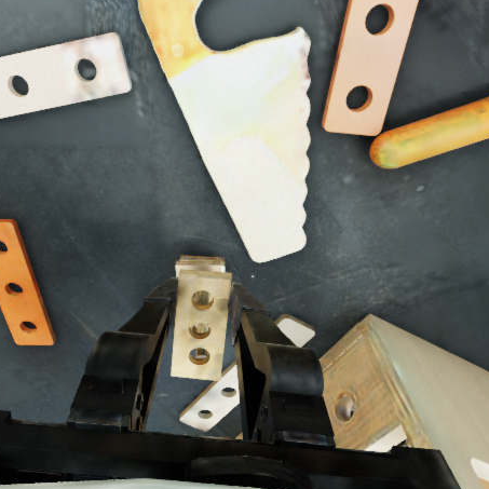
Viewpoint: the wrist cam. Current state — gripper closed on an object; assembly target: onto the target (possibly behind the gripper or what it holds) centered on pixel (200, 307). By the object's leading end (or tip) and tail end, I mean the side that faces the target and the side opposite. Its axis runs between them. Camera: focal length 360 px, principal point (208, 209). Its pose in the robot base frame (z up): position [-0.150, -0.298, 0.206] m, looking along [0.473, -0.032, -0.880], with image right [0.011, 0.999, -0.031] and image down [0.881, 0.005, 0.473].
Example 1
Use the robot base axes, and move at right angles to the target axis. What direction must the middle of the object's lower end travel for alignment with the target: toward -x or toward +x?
+x
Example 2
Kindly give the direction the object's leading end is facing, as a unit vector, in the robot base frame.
[0.15, -0.01, -0.99]
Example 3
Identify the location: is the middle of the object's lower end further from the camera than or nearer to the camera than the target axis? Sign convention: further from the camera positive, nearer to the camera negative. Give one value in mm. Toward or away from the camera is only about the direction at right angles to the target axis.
-14.1
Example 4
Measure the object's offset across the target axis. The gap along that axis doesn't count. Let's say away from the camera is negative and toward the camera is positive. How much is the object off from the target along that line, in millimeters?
+14.1 mm
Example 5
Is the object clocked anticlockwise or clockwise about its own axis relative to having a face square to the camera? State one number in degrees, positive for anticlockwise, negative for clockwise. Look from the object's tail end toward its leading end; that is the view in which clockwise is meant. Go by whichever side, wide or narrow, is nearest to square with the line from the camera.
-1
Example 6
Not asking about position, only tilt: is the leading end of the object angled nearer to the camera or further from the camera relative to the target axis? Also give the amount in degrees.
further, 8°
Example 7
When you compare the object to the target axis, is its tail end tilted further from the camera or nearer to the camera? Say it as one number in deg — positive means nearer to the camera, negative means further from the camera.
+8
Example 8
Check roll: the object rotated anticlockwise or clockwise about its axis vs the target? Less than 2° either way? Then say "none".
clockwise
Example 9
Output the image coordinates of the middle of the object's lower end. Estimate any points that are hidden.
(199, 324)
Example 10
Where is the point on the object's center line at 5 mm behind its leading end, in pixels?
(199, 330)
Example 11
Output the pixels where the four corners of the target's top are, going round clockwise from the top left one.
(174, 265), (222, 265), (223, 344), (182, 344)
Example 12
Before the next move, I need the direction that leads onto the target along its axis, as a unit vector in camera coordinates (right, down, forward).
[0.03, -0.47, 0.88]
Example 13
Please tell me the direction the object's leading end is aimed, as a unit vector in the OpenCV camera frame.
[0.02, -0.34, 0.94]
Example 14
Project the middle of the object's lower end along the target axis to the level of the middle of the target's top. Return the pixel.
(202, 291)
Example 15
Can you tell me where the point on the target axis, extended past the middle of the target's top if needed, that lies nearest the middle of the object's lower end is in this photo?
(198, 341)
